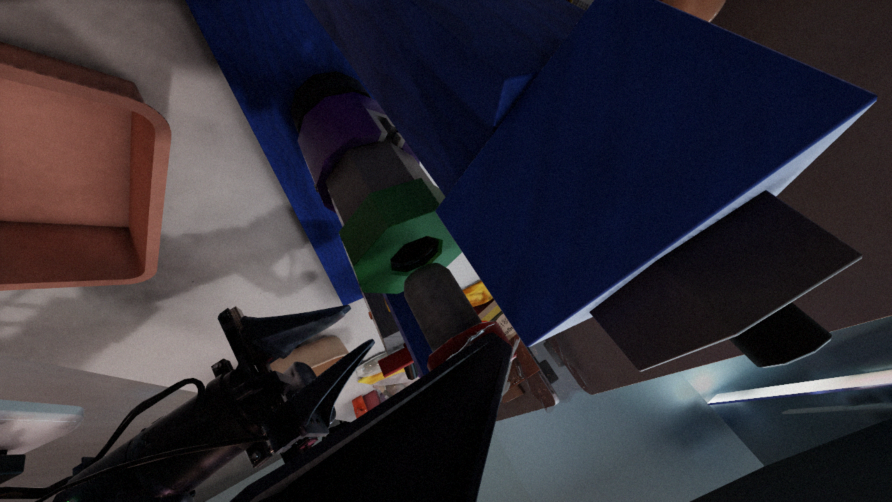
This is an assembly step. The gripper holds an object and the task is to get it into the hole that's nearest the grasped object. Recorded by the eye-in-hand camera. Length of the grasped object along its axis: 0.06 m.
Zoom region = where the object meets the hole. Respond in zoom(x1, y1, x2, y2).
zoom(320, 180, 520, 380)
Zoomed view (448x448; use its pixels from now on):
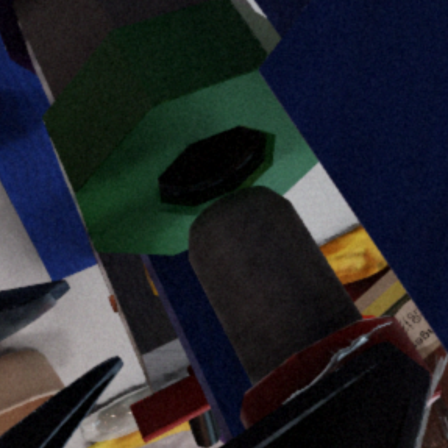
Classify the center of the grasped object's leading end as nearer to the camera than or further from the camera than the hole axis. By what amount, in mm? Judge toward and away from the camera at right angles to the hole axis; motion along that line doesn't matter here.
2.4 mm nearer
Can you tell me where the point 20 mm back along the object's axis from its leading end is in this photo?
[275, 292]
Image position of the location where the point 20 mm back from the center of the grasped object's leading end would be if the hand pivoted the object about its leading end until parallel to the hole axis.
[274, 292]
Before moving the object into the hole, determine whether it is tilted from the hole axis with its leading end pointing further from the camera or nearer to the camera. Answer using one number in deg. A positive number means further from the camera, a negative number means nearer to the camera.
-1
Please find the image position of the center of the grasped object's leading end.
[231, 215]
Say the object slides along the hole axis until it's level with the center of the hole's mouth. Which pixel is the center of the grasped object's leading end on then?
[206, 171]
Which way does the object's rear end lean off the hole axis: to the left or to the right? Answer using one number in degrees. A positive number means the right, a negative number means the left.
0
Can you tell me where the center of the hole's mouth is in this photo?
[216, 171]
